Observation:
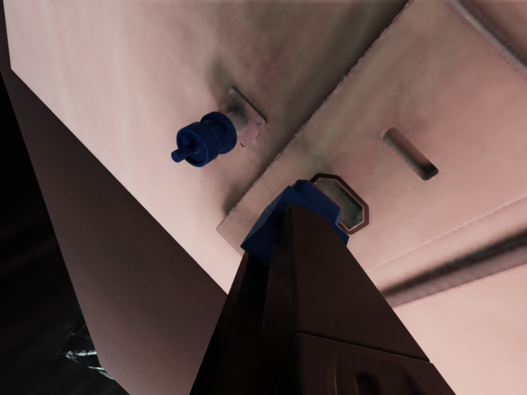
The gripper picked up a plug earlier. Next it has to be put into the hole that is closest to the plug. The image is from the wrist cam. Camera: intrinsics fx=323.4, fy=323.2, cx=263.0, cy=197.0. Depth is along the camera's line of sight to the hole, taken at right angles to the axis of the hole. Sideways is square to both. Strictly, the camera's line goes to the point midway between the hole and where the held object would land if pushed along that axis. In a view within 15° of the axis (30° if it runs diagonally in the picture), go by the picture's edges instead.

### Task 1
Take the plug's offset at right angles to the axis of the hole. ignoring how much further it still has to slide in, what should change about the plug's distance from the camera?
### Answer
make it farther

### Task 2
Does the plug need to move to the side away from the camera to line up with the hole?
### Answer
Yes

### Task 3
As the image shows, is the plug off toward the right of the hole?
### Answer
No

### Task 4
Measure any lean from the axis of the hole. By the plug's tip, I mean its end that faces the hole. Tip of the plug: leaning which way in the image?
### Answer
Left

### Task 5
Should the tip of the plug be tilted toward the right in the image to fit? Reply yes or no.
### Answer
yes
